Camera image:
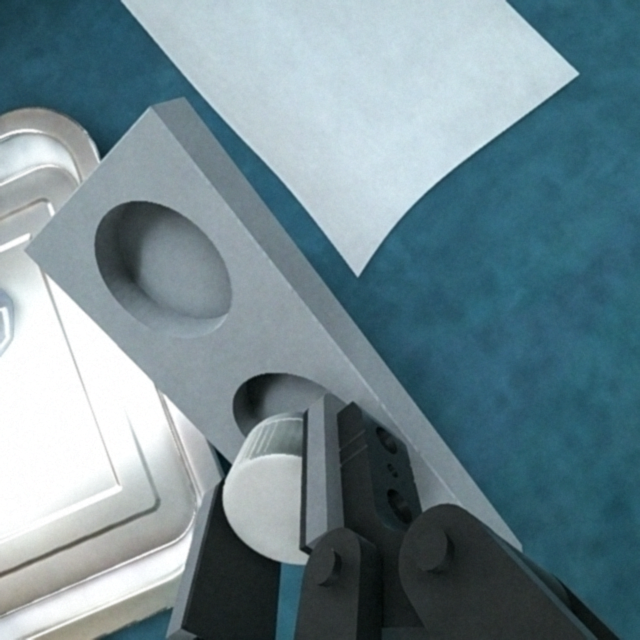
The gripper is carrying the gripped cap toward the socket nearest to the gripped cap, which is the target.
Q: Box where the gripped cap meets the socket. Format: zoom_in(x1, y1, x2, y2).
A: zoom_in(110, 300, 450, 640)
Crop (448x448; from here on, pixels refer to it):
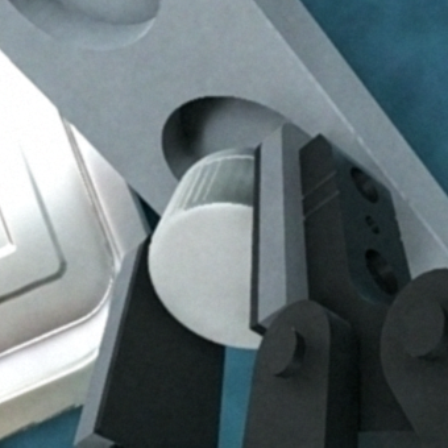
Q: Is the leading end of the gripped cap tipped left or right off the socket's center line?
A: Left
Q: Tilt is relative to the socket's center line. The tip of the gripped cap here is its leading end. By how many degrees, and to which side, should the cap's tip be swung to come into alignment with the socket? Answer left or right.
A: 2 degrees, right
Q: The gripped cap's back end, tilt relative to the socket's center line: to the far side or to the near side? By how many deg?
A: Near side, 15°
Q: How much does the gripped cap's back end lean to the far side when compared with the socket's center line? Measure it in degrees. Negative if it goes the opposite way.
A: -15
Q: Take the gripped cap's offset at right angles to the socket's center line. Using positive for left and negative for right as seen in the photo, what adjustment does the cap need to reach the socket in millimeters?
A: +6.8 mm
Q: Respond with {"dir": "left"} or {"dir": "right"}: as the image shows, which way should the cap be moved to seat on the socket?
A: {"dir": "left"}
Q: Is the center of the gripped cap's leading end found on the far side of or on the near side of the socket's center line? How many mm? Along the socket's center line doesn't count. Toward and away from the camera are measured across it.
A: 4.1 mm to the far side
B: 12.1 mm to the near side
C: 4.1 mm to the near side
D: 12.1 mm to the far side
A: C
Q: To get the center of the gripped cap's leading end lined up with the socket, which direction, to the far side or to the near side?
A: Far side
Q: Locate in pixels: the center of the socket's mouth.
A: x=242, y=165
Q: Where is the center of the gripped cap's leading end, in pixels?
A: x=254, y=219
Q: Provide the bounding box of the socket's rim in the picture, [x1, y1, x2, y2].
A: [161, 95, 328, 225]
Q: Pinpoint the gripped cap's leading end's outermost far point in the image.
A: x=229, y=278
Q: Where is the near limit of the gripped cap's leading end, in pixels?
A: x=282, y=154
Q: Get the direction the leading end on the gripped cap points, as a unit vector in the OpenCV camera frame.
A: [0.17, -0.34, 0.93]
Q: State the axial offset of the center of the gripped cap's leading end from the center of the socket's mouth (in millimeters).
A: 14.6 mm
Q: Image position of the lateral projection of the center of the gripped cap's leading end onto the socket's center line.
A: x=218, y=217
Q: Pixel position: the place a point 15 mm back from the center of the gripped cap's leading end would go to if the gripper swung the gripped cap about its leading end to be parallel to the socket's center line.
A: x=228, y=287
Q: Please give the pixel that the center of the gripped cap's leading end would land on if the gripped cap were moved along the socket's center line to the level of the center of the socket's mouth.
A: x=275, y=166
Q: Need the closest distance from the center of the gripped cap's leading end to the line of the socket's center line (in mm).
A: 7.9 mm
